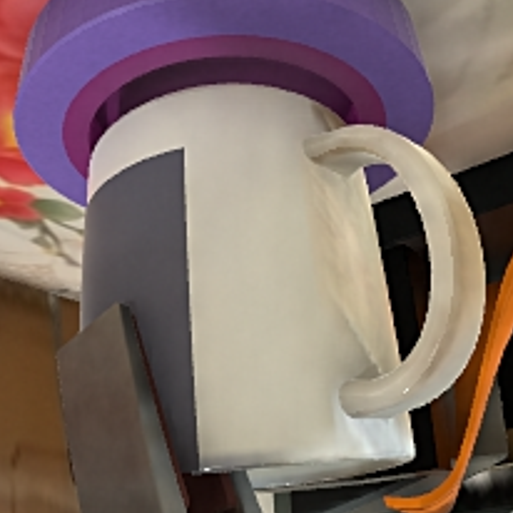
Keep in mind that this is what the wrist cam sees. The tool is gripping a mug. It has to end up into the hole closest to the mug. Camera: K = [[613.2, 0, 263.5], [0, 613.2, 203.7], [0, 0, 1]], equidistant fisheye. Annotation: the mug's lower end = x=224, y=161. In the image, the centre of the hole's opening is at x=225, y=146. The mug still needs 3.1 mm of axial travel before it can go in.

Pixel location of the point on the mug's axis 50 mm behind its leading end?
x=236, y=317
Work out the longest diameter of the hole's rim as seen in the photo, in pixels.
272 px
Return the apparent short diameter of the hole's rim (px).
152 px
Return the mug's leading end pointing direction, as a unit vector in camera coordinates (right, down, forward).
[-0.09, -0.87, 0.49]
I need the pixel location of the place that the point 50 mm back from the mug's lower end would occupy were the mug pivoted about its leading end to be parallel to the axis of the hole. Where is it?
x=232, y=320
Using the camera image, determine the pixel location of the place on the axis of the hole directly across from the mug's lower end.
x=225, y=154
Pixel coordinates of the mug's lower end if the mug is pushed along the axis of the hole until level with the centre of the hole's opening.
x=223, y=152
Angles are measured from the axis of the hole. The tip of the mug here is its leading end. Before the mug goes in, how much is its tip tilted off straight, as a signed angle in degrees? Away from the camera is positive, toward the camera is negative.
+2°
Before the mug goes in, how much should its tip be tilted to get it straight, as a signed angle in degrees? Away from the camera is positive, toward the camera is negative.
-2°
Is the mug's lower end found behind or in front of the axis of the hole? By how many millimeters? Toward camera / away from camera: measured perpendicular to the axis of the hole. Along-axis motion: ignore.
behind, 3.8 mm
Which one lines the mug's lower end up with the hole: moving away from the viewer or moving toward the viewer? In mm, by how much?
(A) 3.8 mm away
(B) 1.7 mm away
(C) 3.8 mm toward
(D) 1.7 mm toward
C
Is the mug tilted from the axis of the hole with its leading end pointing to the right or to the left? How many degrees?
left, 1°
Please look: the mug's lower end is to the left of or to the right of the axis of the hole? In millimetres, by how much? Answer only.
left, 0.5 mm
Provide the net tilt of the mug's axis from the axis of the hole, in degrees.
3°
